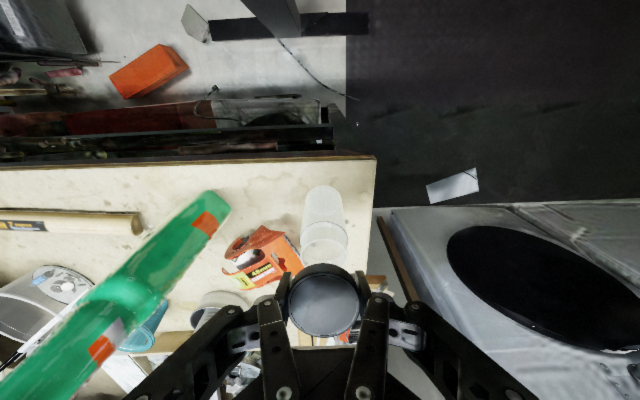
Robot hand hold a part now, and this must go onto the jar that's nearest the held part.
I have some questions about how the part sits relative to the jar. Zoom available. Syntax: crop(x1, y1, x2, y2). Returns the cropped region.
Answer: crop(270, 200, 390, 320)
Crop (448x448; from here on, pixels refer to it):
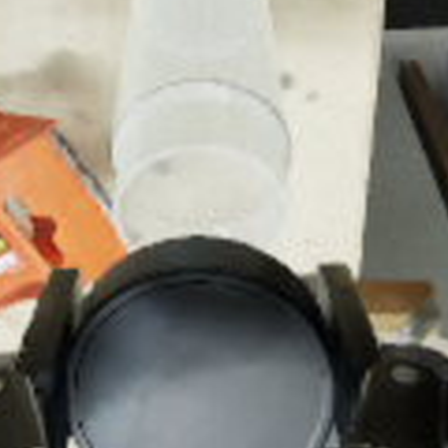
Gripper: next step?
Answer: Swing the part's tail end 18 deg farther from the camera, pivoting on its leading end. Shift the part 5.2 mm closer to the camera. Then push it straight on.
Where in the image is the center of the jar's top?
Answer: (201, 215)
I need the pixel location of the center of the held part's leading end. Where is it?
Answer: (199, 355)
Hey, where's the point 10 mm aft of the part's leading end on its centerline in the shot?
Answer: (199, 389)
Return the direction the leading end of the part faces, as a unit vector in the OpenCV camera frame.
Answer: [0.02, -0.18, 0.98]
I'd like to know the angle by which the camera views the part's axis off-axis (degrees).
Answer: 34 deg
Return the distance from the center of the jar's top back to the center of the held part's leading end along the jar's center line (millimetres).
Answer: 33.2 mm
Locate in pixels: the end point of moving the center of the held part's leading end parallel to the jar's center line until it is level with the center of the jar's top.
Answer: (199, 232)
